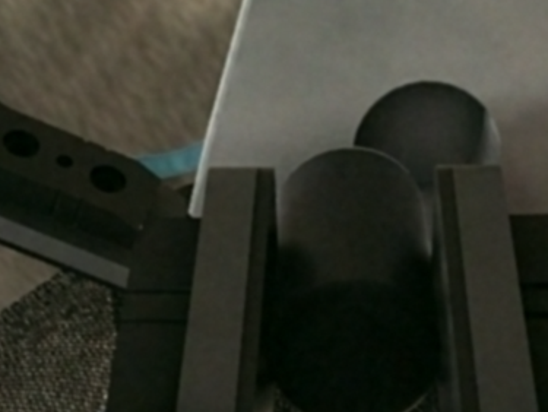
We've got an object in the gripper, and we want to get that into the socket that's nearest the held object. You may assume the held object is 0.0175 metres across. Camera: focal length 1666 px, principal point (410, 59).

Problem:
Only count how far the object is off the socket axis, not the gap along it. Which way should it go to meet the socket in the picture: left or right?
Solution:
Right
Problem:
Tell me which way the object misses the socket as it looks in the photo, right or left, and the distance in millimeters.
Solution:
Left, 10 millimeters
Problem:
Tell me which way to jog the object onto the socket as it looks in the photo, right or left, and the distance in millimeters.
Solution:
Right, 10 millimeters
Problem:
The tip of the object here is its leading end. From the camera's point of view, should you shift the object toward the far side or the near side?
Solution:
The near side
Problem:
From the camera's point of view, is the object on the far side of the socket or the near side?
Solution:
The far side
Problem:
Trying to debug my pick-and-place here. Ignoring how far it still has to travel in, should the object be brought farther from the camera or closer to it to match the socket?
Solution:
Closer
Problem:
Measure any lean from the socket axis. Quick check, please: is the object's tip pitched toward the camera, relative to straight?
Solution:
Yes
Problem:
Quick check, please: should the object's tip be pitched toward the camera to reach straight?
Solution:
No
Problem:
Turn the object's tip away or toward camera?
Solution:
away
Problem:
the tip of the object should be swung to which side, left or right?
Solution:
left
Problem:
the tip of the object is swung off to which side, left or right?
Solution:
right
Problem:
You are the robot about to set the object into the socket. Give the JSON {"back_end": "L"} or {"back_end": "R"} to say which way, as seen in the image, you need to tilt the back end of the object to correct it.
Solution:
{"back_end": "R"}
